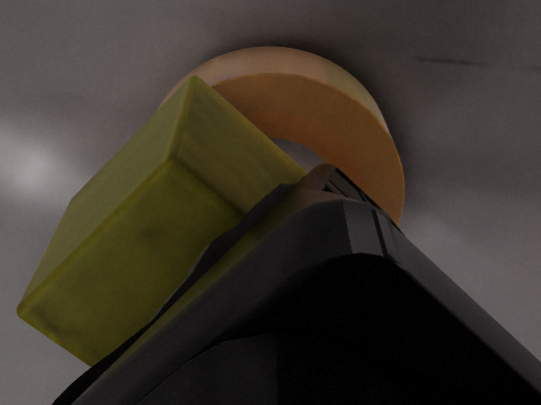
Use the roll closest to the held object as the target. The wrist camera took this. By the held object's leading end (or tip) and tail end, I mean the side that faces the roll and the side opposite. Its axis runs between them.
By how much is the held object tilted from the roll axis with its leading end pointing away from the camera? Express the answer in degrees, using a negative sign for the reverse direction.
1
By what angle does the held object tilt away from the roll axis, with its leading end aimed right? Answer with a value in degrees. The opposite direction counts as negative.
1
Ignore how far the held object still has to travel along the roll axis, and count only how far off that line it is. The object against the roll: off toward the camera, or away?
toward the camera
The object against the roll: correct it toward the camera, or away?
away
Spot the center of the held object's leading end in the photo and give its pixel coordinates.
(266, 251)
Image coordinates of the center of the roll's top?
(269, 200)
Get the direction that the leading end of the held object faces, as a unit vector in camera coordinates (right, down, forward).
[0.01, -0.42, 0.91]
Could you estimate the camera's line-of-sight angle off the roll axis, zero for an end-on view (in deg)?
30
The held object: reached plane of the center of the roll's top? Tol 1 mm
No
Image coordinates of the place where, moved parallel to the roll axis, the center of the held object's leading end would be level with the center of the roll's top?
(264, 188)
